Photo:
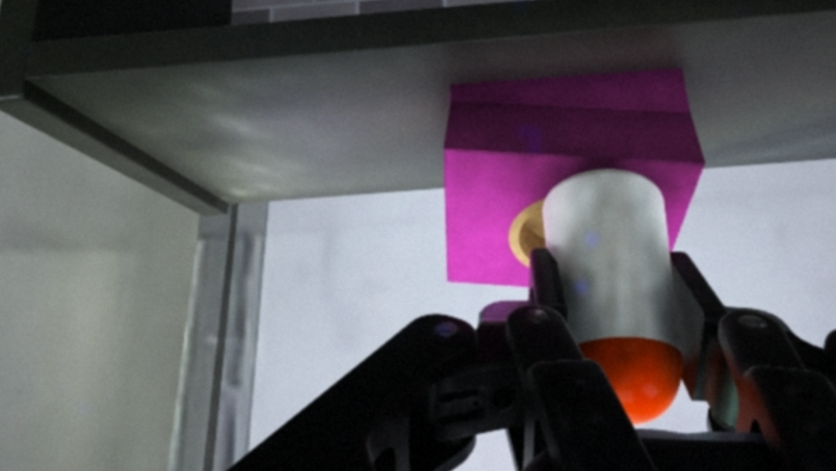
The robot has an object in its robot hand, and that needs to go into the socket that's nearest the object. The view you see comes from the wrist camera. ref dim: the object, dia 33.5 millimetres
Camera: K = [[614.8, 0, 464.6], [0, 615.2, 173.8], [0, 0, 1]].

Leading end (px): (601, 200)
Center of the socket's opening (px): (575, 239)
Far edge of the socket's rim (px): (579, 273)
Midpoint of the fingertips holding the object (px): (603, 281)
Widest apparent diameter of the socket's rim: 115 px
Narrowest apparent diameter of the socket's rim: 73 px
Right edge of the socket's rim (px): (633, 235)
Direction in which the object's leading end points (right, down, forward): [0.04, -0.80, 0.60]
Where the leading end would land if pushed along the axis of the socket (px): (599, 183)

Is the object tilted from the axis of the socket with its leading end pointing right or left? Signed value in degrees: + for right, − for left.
0

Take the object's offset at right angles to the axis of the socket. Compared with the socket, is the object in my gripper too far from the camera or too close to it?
It's too close to the camera.

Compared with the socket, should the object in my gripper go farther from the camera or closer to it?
It should go farther from the camera.

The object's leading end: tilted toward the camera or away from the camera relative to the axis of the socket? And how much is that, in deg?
9 degrees toward

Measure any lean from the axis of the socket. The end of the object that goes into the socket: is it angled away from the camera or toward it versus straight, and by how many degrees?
Toward the camera, 9°
